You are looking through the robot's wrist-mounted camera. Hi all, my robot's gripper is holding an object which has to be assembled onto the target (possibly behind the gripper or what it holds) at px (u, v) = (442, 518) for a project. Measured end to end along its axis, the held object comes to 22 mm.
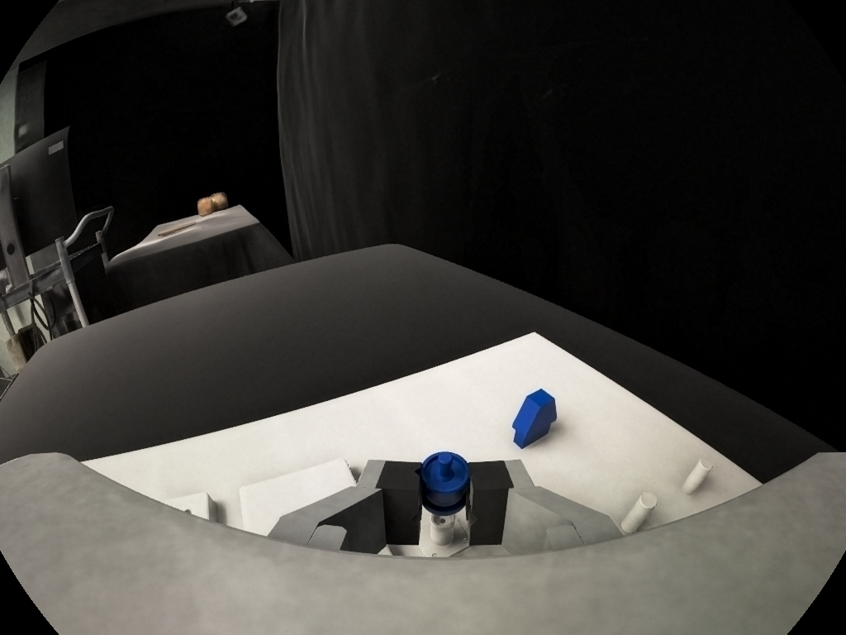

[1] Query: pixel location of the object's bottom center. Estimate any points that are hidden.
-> (444, 495)
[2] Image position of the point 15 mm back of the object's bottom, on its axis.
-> (445, 470)
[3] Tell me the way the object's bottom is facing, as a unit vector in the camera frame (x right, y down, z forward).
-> [0.03, 0.84, 0.55]
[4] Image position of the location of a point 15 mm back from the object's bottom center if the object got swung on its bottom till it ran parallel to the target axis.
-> (444, 465)
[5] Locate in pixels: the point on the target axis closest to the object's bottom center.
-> (443, 490)
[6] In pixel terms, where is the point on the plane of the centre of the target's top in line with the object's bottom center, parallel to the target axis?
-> (443, 522)
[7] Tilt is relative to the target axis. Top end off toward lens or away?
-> toward
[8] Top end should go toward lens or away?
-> away
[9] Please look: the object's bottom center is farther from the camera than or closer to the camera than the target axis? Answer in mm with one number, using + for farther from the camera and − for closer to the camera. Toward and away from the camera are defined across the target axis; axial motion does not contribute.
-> -2
